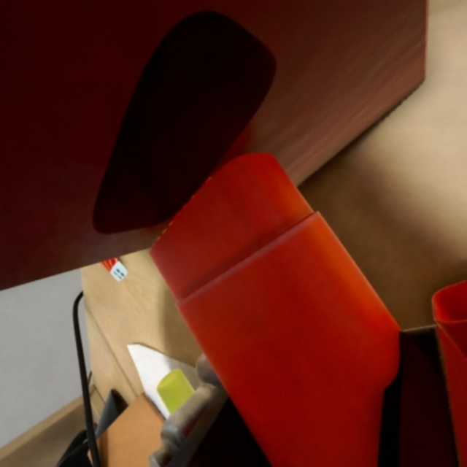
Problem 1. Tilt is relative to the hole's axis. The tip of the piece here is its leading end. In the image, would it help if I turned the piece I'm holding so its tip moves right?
Yes
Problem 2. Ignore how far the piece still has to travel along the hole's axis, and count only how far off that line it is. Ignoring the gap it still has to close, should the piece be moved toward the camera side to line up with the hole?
Yes
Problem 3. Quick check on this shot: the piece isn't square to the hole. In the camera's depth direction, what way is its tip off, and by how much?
Toward the camera, 4°
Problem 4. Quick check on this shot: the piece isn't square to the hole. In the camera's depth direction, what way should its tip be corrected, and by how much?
Away from the camera, 4°
